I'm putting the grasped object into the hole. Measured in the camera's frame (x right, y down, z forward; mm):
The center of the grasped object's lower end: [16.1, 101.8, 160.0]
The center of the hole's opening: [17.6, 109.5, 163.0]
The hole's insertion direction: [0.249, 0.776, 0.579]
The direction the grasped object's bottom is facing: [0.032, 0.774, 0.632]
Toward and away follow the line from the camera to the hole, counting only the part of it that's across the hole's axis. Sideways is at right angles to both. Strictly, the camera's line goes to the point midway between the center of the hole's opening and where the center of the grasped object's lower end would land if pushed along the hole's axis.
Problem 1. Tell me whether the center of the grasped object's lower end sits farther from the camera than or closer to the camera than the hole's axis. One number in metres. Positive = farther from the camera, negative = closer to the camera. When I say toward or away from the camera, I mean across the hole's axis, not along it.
0.0017

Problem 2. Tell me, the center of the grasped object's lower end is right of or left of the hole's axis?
Right

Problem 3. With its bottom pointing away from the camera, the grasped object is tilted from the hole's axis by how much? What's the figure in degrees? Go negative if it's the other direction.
7

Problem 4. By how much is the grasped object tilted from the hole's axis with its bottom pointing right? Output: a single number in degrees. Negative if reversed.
-10
